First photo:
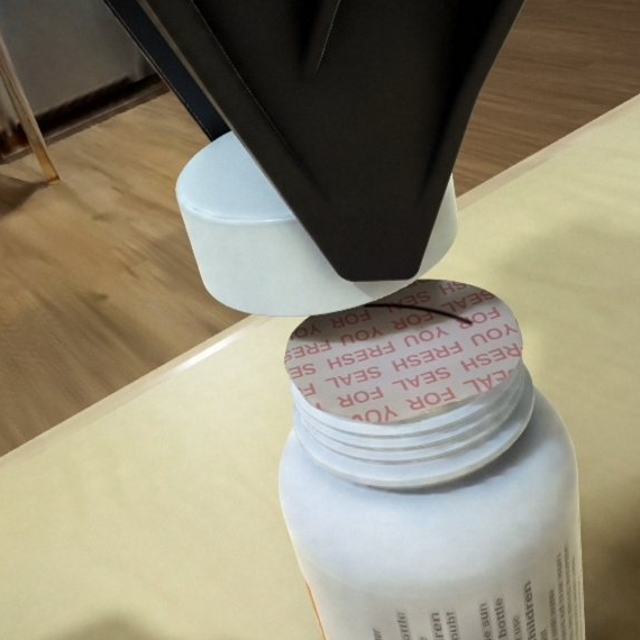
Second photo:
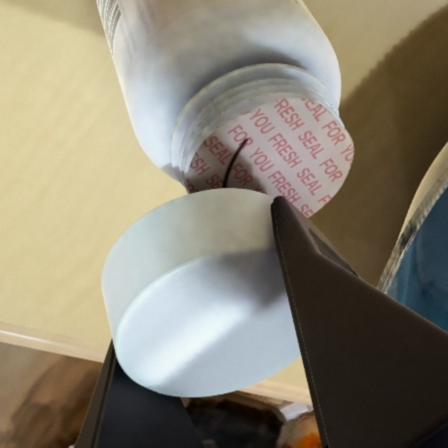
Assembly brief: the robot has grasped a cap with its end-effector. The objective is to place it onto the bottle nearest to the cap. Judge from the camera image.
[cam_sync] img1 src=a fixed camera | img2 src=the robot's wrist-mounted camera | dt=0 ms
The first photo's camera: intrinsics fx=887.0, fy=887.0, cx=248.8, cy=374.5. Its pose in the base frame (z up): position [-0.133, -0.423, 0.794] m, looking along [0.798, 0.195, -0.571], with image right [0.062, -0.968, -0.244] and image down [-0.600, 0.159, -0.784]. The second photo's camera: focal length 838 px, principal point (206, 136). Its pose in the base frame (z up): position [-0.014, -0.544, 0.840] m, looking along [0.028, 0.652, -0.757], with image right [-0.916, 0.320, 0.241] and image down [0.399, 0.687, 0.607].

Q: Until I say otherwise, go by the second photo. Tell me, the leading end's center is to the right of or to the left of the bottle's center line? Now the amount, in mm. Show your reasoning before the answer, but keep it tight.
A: Leading end at (205, 266), bottle at (274, 173)
Gap along the axis ≈ 8.1 mm
Pushed straight on, it lands at (196, 239)
Its miss has a component of 96.7 px to the left
Scale that way ≈ 4.66 px/mm
Offset = 96.7 / 4.66 = 20.8 mm
So: left, 20.8 mm

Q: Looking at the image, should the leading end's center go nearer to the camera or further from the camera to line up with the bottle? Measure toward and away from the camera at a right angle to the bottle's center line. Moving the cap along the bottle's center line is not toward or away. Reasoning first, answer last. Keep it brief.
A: The second photo: leading end at (205, 266), bottle at (274, 173)
The first photo: leading end at (326, 243), bottle at (396, 343)
Let g be the gap along the axis, d the offset away from the second photo's camera, and s the offset to the right in the second photo
s ≈ -20.8 mm
In the second photo it looks 11.7 mm out along the axis: 0.71 g + 0.71 d + 0.06 s = 11.7
In the first photo it looks -8.6 mm across the axis (right is positive): -1.0 d - 0.08 s = -8.6
Solving: g = 8.0 mm, d = 10.3 mm
So: nearer
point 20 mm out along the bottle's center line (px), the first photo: (375, 230)
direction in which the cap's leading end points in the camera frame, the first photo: [0.25, 0.78, 0.57]
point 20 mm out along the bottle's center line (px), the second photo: (305, 239)
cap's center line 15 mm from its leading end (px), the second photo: (223, 321)
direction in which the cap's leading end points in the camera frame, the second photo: [-0.25, -0.61, 0.76]
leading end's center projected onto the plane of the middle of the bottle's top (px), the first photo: (335, 283)
